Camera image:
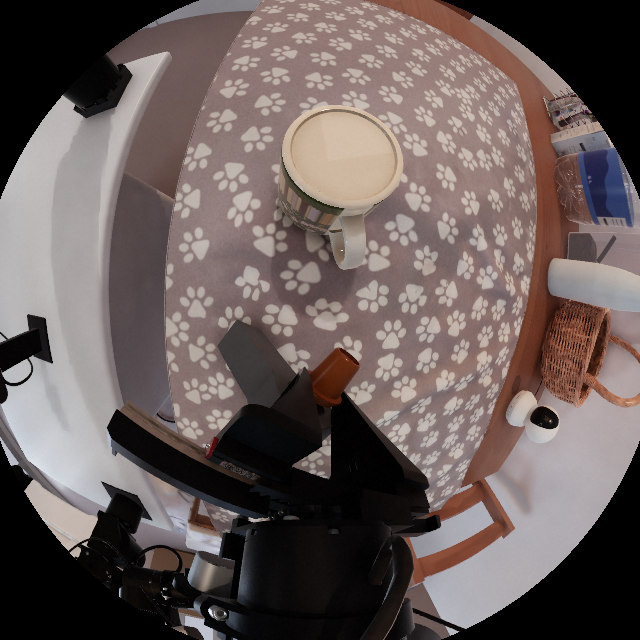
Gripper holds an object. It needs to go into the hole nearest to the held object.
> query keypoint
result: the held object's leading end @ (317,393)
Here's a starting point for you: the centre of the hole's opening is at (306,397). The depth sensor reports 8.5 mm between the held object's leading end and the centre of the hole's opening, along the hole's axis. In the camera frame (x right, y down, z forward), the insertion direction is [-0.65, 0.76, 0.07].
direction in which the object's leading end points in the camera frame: [-0.61, 0.78, 0.16]
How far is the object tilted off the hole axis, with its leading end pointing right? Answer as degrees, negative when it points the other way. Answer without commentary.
1
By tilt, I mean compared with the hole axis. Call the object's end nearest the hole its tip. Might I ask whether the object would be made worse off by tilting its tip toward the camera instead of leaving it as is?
No
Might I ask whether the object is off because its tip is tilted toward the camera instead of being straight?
No
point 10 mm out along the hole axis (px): (316,387)
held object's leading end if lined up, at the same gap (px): (314,389)
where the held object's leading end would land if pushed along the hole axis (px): (308,402)
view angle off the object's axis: 67°
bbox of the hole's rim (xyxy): [287, 381, 324, 415]
